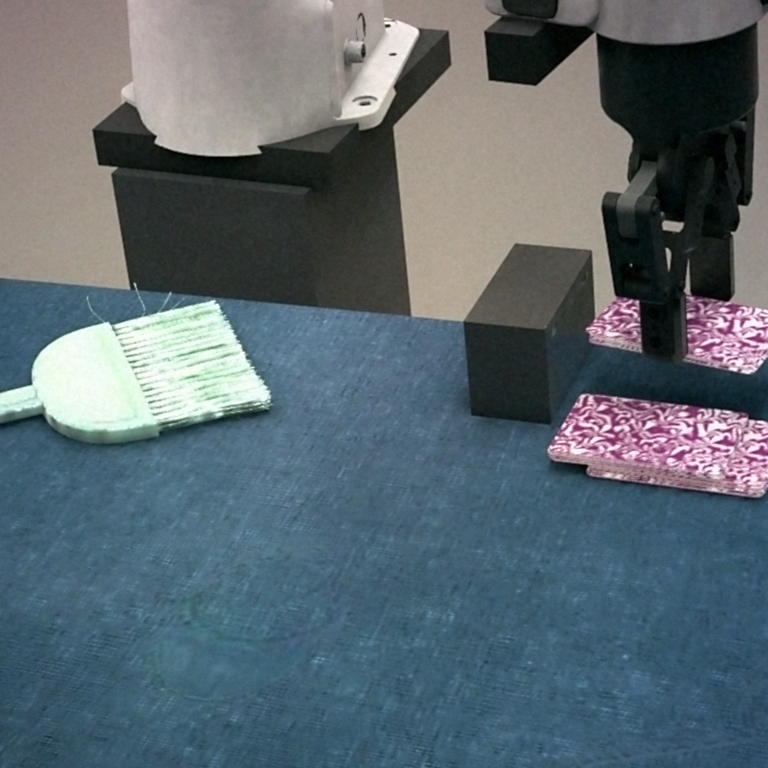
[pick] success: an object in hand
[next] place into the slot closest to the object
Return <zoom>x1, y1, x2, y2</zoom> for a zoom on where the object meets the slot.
<zoom>418, 170, 768, 520</zoom>
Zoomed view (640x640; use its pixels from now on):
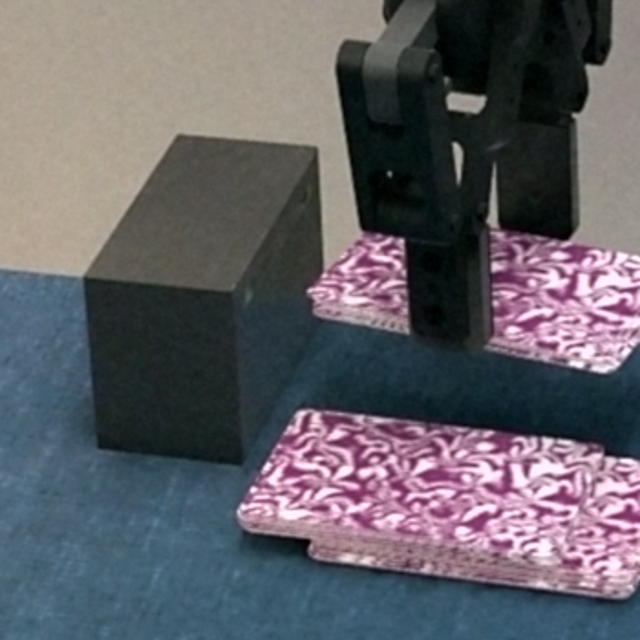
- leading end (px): (343,256)
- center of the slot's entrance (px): (278,243)
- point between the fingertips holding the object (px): (496,279)
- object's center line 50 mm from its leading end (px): (510,289)
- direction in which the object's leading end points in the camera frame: [-0.88, -0.20, 0.44]
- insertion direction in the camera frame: [-0.93, -0.11, 0.35]
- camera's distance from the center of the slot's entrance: 116.3 cm
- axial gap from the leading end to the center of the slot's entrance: 19 mm
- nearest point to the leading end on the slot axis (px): (342,249)
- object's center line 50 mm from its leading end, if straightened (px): (518,273)
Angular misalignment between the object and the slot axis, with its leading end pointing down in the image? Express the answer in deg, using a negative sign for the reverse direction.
-5.2
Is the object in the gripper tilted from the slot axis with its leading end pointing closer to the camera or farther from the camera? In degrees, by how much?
farther, 6.5°
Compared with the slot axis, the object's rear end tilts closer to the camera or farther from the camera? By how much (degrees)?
closer, 6.5°
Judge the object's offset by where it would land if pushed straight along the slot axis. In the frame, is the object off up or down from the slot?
down
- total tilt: 8.3°
